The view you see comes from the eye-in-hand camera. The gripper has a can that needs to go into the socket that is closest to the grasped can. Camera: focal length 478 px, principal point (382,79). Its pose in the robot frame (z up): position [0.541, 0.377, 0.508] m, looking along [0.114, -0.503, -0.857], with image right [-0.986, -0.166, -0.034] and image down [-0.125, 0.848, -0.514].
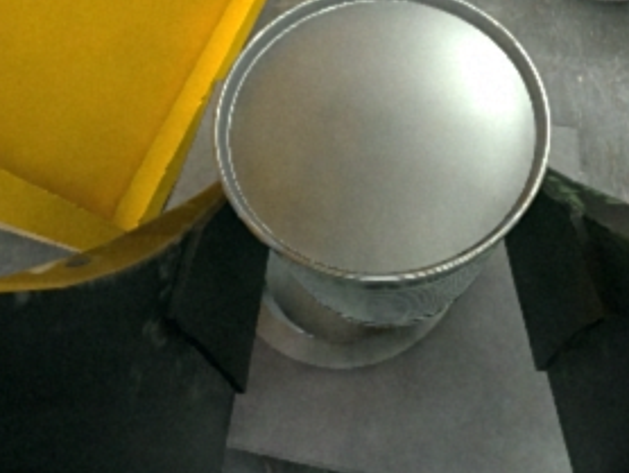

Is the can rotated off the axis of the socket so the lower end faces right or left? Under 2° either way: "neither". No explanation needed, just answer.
neither

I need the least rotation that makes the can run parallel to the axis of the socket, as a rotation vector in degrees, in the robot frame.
[-3, 0, 0]

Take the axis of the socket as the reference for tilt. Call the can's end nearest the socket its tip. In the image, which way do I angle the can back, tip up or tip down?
Tip up

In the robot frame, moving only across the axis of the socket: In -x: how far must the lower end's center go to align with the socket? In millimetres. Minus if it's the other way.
-14.3

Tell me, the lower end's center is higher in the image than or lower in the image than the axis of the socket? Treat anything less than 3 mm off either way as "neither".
neither

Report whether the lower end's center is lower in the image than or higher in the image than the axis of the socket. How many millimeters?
higher, 0.3 mm

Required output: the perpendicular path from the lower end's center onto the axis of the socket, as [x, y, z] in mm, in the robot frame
[14.3, 2.7, 0.0]

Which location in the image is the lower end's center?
(386,209)

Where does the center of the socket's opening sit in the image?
(345,225)

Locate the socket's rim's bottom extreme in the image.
(341,341)

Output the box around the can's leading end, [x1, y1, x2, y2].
[280, 116, 492, 326]

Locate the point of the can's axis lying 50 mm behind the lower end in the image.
(382,137)

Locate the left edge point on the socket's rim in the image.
(245,226)

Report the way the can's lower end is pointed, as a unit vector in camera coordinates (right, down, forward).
[0.02, 0.55, 0.83]

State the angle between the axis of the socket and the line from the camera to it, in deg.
15°

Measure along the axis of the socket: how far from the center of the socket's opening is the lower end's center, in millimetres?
Unclear at this size: about 13 to 31 mm. A closer look would help.

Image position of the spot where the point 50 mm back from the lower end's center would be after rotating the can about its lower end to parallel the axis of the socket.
(380,146)

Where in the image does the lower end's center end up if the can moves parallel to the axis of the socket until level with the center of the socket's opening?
(387,224)
